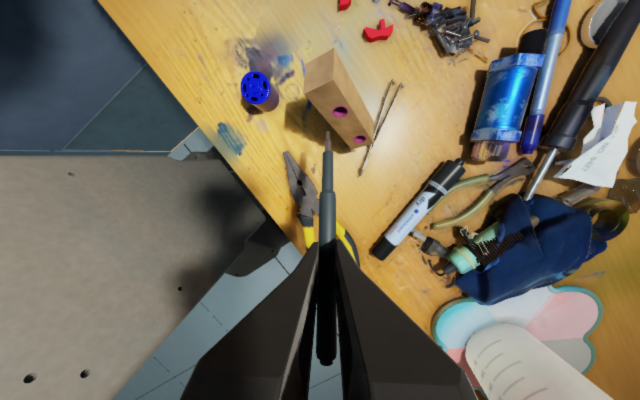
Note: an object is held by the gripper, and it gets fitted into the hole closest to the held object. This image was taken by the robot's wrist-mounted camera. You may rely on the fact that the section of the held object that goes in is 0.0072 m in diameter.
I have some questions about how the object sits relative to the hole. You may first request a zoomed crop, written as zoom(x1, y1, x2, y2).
zoom(290, 90, 390, 190)
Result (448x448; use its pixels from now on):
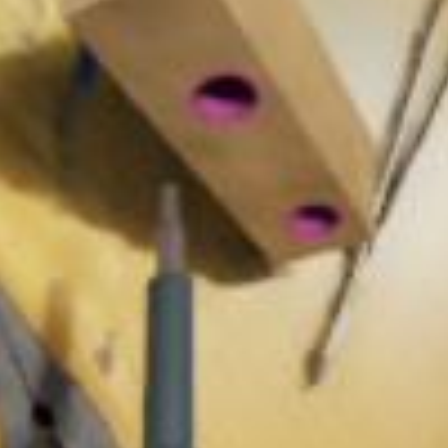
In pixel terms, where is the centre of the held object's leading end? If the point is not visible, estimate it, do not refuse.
(170, 185)
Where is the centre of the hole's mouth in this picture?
(225, 98)
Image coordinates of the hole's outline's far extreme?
(224, 119)
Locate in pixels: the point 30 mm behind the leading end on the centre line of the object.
(169, 357)
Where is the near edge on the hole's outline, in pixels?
(227, 75)
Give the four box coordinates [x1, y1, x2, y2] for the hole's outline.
[194, 75, 256, 119]
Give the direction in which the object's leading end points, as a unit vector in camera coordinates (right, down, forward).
[0.02, -0.95, 0.31]
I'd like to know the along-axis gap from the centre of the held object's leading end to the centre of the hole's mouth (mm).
11.7 mm
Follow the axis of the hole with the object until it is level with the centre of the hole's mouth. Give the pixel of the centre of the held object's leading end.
(172, 122)
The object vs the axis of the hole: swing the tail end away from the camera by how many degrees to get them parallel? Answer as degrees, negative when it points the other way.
2
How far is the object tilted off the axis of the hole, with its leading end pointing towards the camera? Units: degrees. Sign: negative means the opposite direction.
-2
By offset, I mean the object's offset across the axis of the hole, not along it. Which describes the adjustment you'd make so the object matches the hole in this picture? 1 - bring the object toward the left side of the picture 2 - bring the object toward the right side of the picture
2
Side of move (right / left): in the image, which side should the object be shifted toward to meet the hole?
Right
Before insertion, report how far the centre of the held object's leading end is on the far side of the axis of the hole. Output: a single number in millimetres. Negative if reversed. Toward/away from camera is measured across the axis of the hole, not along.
5.6
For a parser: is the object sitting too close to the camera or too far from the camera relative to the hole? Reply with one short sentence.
It is too far from the camera.
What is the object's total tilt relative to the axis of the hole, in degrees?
2°
